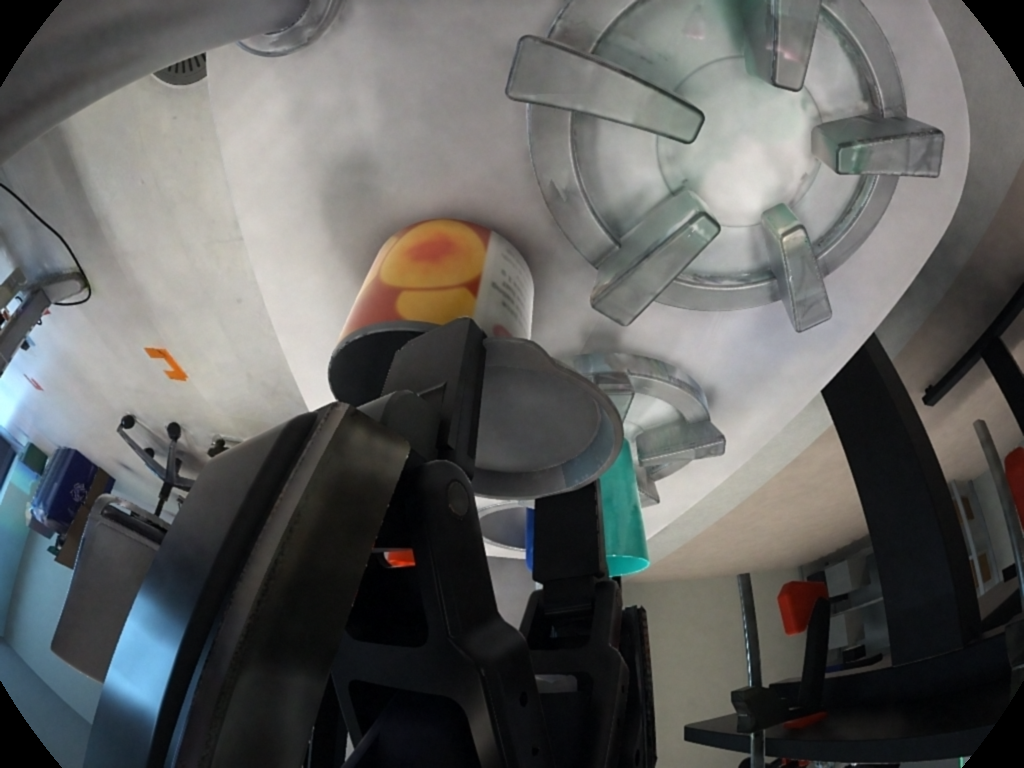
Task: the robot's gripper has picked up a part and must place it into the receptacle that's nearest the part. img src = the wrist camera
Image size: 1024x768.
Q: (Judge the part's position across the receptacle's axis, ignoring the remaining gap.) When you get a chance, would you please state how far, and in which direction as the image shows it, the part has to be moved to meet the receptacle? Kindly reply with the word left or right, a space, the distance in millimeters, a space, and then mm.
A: left 25 mm

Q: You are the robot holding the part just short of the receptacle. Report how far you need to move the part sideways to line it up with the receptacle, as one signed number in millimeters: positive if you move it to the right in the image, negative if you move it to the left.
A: -25 mm

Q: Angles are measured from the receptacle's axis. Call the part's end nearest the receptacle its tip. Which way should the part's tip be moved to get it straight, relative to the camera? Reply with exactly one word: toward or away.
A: toward

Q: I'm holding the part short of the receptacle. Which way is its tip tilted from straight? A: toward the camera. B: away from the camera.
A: B

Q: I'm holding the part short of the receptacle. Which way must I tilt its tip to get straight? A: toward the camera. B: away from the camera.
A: A

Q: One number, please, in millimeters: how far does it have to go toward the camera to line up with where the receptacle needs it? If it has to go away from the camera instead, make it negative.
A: -7 mm

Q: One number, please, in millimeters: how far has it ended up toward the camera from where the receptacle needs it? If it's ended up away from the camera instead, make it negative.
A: +7 mm
